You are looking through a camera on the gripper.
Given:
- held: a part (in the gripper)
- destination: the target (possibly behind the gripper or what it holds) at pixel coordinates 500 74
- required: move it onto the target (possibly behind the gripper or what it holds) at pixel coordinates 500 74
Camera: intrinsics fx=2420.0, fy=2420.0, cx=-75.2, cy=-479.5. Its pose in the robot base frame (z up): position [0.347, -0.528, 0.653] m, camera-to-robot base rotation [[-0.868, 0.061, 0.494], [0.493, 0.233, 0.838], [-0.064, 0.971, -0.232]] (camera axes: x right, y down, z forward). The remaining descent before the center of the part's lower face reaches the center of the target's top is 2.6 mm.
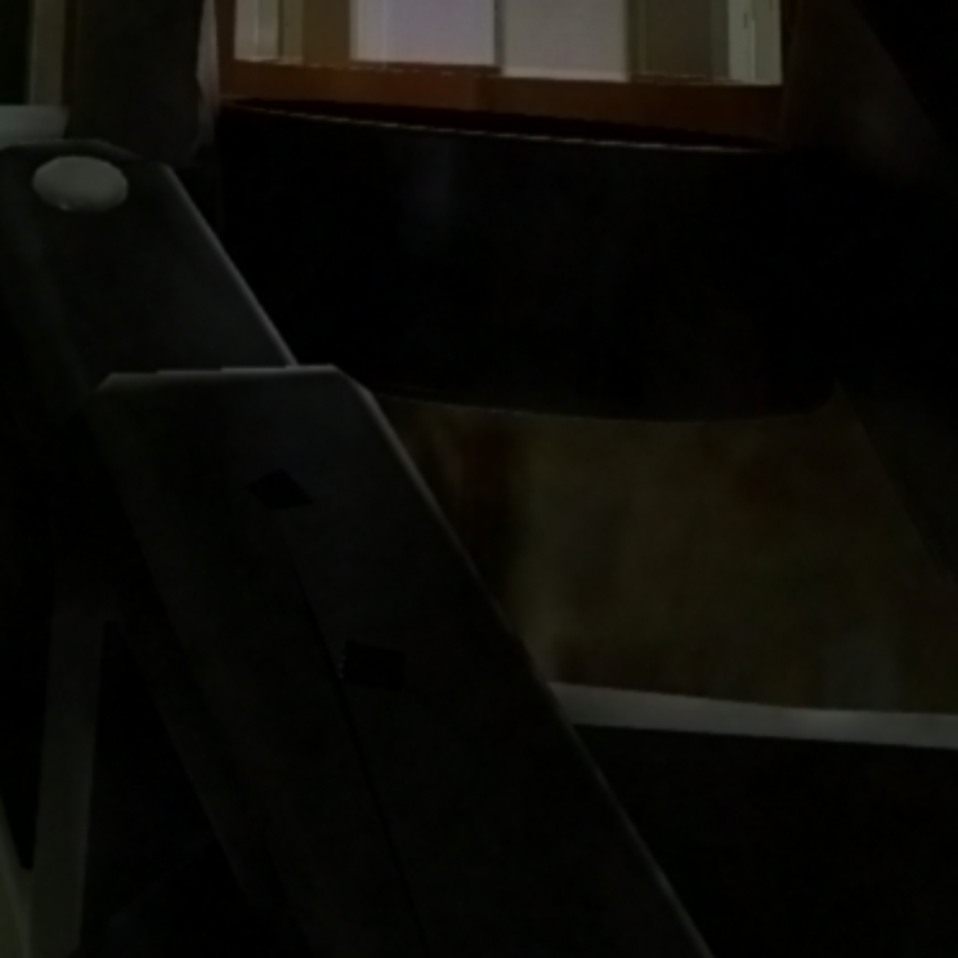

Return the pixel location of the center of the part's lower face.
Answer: (504, 118)
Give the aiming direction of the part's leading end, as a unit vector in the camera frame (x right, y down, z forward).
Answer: [0.06, -0.98, 0.18]
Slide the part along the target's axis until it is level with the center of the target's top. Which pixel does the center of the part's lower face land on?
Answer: (504, 76)
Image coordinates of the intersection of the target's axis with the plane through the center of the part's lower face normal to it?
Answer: (499, 117)
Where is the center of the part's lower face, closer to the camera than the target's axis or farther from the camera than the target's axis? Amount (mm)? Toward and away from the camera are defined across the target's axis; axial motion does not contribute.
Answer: Can't tell exactly from this view: probably between 5.0 mm closer and 22.0 mm farther. I'd look again from closer, or from another side.
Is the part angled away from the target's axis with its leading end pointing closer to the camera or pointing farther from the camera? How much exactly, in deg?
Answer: Closer, 3 degrees
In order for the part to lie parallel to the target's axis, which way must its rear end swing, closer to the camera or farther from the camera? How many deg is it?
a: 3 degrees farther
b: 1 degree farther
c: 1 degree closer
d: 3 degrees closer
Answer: d
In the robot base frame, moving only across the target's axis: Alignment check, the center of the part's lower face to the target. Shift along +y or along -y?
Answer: -y
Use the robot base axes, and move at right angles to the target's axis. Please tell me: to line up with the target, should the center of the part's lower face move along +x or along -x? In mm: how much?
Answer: -x, 0.7 mm
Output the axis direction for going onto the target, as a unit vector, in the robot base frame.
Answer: [0.00, 0.00, -1.00]
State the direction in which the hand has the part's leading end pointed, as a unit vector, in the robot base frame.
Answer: [-0.02, -0.05, -1.00]
